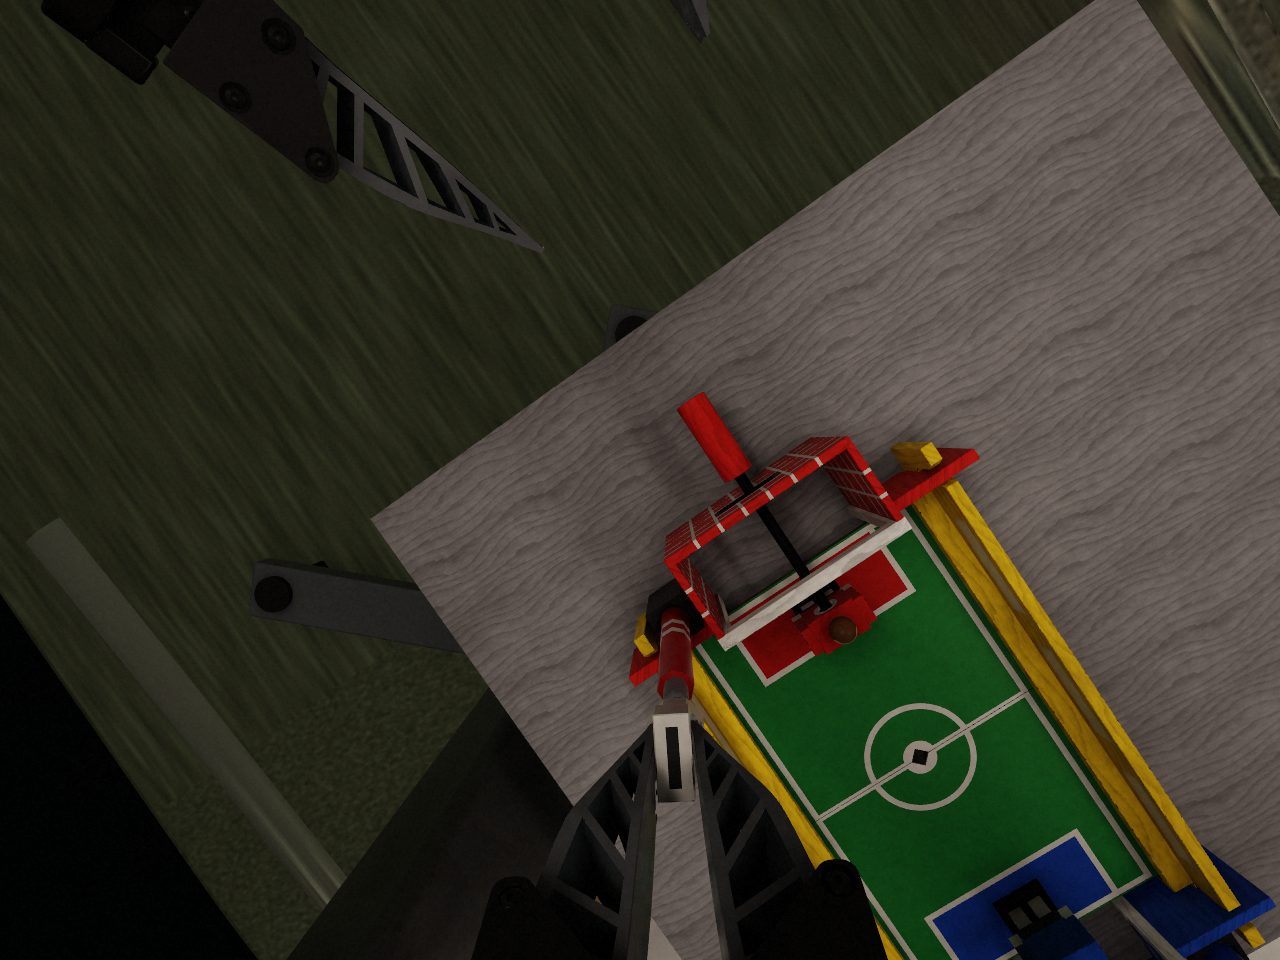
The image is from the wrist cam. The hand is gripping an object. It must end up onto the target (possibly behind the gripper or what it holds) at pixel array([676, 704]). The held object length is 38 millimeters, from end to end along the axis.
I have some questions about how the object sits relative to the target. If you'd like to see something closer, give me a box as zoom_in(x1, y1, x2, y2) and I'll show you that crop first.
zoom_in(600, 650, 750, 800)
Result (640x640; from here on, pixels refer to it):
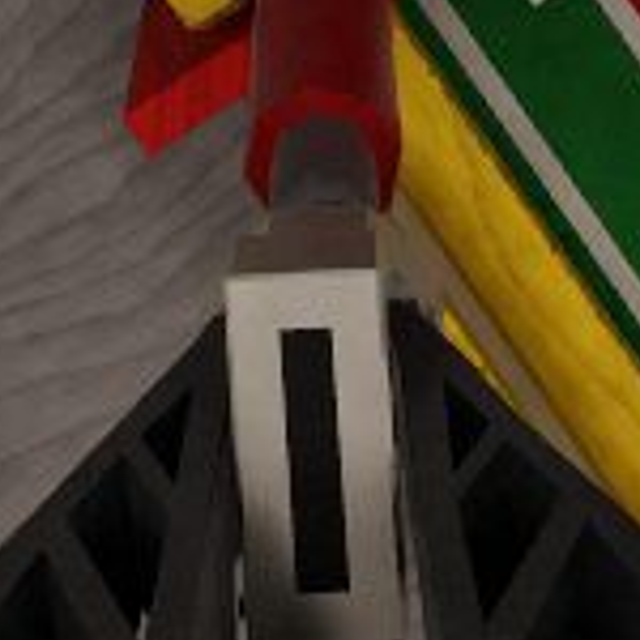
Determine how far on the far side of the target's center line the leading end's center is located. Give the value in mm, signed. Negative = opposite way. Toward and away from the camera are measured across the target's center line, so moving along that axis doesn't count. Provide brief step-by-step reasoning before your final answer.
Leading end at [329, 323], target at [325, 232]
Gap along the axis ≈ 13.6 mm
Pushed straight on, it lands at [327, 241]
Its miss has a component of 9.3 px away from the camera
Scale that way ≈ 12.93 px/mm
Offset = 9.3 / 12.93 = 0.7 mm
Answer: 0.7
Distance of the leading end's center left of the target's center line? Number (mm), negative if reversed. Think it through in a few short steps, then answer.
Leading end at [329, 323], target at [325, 232]
Gap along the axis ≈ 13.6 mm
Pushed straight on, it lands at [327, 241]
Its miss has a component of 2.6 px right
Scale that way ≈ 13.28 px/mm
Offset = 2.6 / 13.28 = 0.2 mm
Answer: -0.2
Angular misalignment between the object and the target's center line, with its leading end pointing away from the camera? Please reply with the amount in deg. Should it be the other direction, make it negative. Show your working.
If it were straight, the object would be seen about 25° from end-on
It's seen about 11° from end-on
Its rear end leans 25 - 11 = 14° towards the camera, so its leading end points away from the camera
Answer: 14
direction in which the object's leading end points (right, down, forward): [0.08, 0.18, 0.98]
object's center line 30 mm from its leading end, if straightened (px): [332, 555]
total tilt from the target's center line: 14 deg
